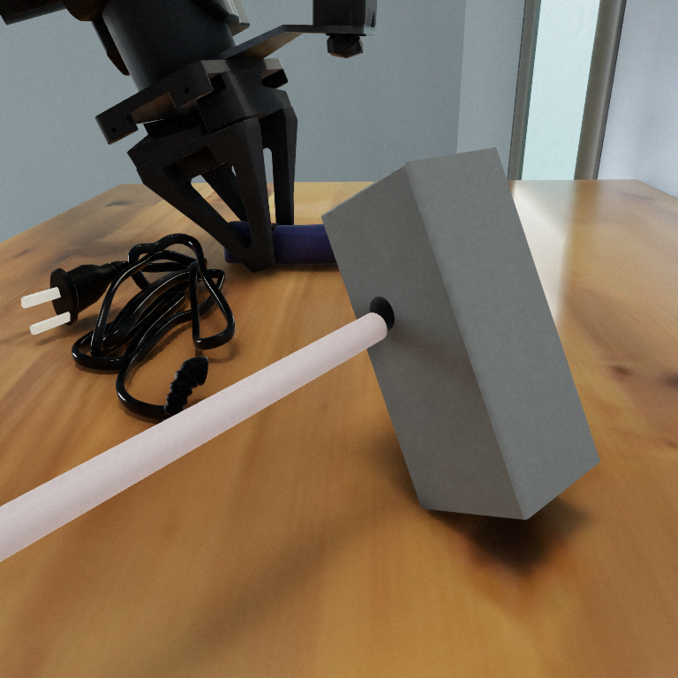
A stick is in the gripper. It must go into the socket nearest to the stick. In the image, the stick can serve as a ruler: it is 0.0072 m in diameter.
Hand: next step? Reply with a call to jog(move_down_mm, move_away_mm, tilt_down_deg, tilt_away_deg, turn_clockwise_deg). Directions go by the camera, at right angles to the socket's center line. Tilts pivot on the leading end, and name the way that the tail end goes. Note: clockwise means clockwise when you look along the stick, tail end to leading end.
jog(-2.3, -0.6, -6, 6, 0)
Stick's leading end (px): (376, 325)
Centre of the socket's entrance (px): (381, 314)
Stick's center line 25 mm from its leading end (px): (304, 365)
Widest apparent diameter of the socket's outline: 36 px
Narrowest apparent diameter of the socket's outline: 23 px
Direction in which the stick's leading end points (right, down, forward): [0.67, -0.36, 0.65]
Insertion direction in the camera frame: [0.77, -0.29, 0.58]
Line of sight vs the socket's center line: 50 degrees
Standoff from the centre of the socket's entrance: 2.3 mm
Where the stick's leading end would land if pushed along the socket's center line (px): (383, 323)
